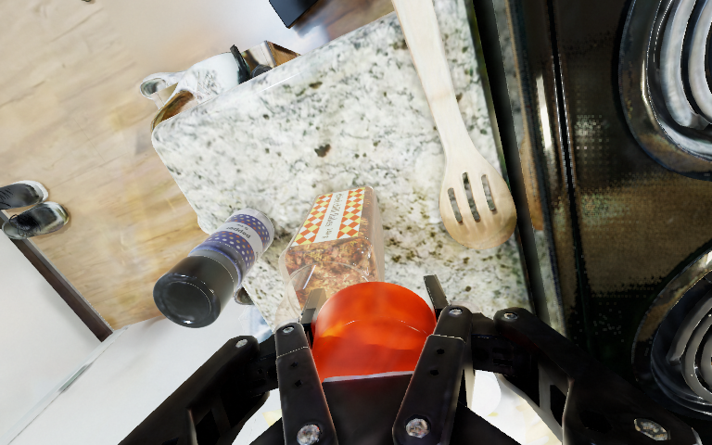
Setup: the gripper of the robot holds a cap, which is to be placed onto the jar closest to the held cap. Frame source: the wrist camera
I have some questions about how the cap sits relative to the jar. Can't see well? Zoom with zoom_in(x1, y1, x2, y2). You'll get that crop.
zoom_in(220, 85, 580, 445)
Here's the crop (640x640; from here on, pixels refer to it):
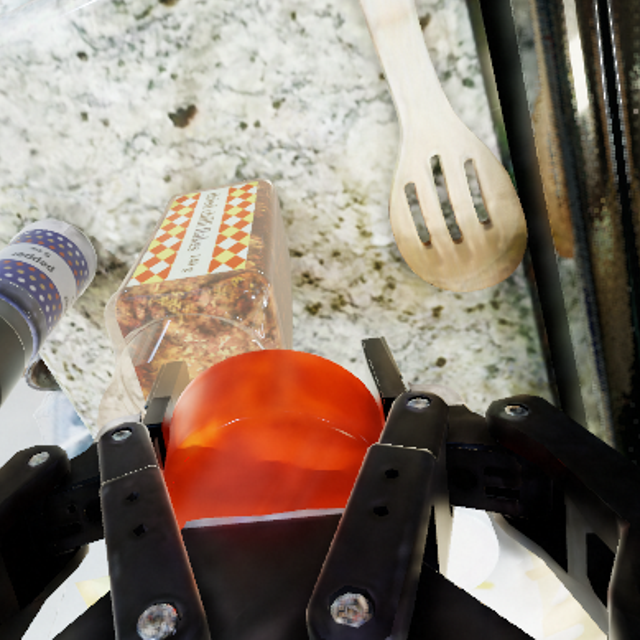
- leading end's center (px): (276, 434)
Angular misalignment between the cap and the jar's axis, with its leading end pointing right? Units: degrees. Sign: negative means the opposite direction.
-1
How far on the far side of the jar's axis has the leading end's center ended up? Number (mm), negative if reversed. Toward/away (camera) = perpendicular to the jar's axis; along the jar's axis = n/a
-6.4
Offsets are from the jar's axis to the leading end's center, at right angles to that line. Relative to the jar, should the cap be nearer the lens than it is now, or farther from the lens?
Farther
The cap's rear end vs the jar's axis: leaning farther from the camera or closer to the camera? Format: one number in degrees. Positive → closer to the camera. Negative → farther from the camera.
0
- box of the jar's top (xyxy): [96, 359, 275, 498]
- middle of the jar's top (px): (185, 433)
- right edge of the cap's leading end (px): (381, 444)
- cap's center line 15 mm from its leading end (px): (277, 480)
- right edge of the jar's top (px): (276, 443)
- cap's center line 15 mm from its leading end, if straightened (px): (276, 480)
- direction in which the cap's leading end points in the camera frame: [0.04, -0.42, 0.91]
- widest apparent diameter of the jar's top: 180 px
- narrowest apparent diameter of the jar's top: 136 px
